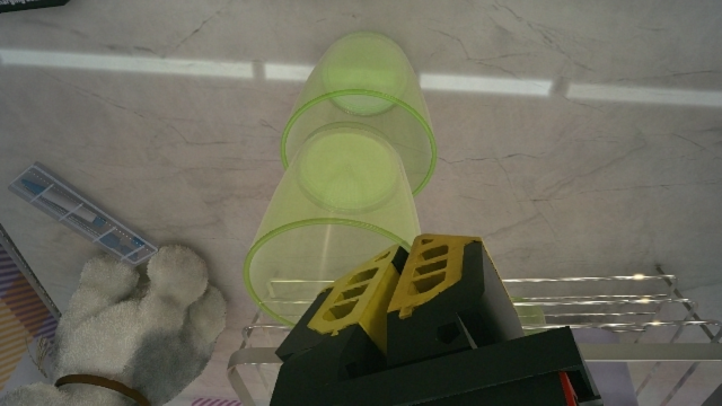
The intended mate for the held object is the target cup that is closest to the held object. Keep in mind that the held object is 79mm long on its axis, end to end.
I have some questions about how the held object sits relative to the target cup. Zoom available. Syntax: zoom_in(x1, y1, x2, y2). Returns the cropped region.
zoom_in(190, 40, 490, 340)
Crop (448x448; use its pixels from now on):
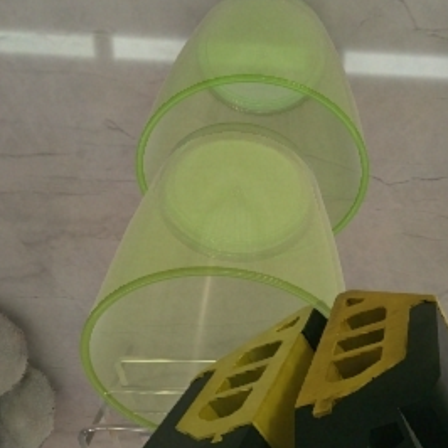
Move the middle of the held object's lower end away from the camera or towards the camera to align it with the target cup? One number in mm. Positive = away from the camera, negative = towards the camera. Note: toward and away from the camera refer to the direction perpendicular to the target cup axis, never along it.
3
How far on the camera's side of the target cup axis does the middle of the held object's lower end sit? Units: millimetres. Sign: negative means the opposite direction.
3
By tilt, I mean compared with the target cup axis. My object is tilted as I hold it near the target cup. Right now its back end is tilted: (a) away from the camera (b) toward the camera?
b
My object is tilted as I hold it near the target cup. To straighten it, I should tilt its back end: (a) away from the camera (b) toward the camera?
a
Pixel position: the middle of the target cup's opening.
(251, 179)
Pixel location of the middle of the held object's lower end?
(238, 186)
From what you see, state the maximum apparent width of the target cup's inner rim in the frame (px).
220 px
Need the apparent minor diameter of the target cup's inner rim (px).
172 px
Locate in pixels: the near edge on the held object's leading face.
(244, 120)
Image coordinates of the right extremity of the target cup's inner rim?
(360, 189)
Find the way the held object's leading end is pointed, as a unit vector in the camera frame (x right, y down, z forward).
[0.05, -0.67, 0.74]
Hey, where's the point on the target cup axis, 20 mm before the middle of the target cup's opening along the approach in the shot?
(248, 216)
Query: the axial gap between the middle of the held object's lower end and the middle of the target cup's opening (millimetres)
9 mm
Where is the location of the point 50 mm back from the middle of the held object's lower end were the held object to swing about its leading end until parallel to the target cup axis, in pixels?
(227, 293)
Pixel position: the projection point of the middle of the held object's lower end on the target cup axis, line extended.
(250, 194)
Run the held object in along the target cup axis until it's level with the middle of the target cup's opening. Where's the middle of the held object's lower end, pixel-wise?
(240, 170)
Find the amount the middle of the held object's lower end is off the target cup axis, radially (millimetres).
6 mm
